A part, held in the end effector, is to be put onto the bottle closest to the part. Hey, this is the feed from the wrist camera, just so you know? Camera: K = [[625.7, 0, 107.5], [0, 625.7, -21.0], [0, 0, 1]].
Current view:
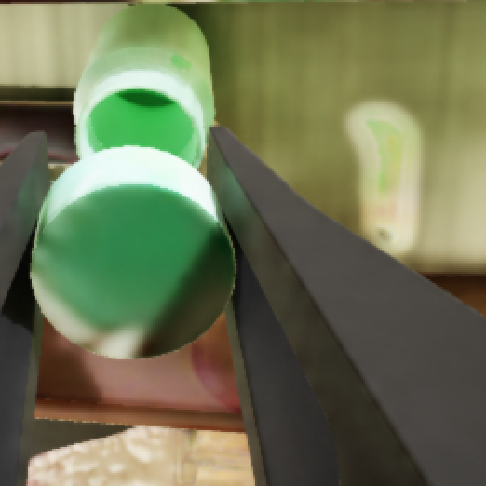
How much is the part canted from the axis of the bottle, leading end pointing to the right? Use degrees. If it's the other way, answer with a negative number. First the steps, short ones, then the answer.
Leading end at [130, 228]
10 mm back along its center line: [133, 271]
If it were straight, that would be at [124, 272]
The difference has a component of 8.0 px to the right
At about 6.98 px/mm, that's 8.0 / 6.98 = 1.1 mm
Its rear end leans asin(1.1 / 10) = 6° that way, so its leading end points to the left
So: -6
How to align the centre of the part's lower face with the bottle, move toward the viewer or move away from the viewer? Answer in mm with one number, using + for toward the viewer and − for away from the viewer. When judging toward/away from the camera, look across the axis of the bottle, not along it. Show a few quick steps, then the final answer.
Leading end at [130, 228], bottle at [138, 143]
Gap along the axis ≈ 21.4 mm
Pushed straight on, it lands at [139, 158]
Its miss has a component of 15.2 px away from the viewer
Scale that way ≈ 4.68 px/mm
Offset = 15.2 / 4.68 = 3.2 mm
So: 3.2
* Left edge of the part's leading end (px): [38, 219]
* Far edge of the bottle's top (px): [131, 200]
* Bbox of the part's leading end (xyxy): [39, 145, 222, 306]
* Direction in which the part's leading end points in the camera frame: [0.00, -0.23, 0.97]
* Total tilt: 7°
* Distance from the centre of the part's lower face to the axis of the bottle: 3.3 mm
